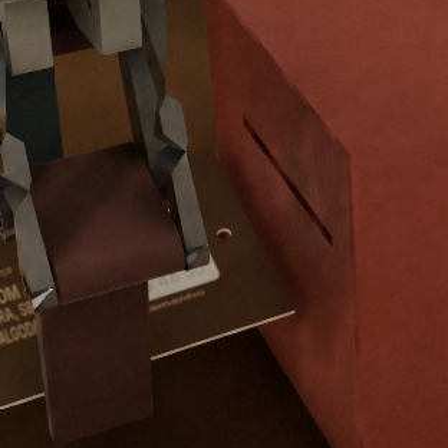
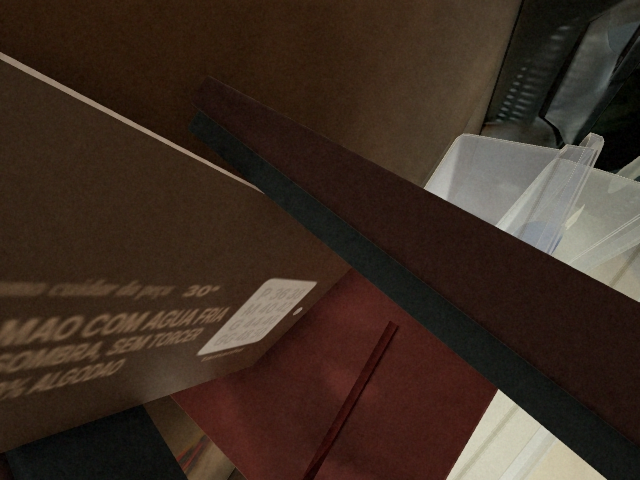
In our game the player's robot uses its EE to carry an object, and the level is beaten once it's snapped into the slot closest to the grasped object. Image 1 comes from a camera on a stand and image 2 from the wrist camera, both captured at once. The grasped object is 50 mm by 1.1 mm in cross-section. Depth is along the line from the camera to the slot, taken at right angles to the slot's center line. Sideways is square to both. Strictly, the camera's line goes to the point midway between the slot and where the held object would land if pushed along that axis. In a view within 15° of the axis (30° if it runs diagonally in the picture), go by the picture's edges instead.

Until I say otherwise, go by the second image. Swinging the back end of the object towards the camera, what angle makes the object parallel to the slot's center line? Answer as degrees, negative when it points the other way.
1

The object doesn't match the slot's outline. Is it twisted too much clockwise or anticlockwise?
clockwise

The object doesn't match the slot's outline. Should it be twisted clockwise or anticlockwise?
anticlockwise
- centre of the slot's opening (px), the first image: (285, 177)
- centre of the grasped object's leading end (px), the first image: (251, 227)
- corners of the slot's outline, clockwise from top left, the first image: (243, 114), (331, 236), (332, 247), (244, 125)
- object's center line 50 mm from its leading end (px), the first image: (33, 293)
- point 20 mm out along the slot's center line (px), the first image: (195, 201)
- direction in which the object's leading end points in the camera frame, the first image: [0.89, -0.26, 0.38]
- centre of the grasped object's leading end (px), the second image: (307, 308)
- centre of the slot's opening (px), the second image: (347, 407)
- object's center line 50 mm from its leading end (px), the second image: (152, 323)
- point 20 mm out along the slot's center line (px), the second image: (319, 438)
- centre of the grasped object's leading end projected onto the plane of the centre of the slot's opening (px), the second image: (311, 308)
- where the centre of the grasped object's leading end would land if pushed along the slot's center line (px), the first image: (264, 223)

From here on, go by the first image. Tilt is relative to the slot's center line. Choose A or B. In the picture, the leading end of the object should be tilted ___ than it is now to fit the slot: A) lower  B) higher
A
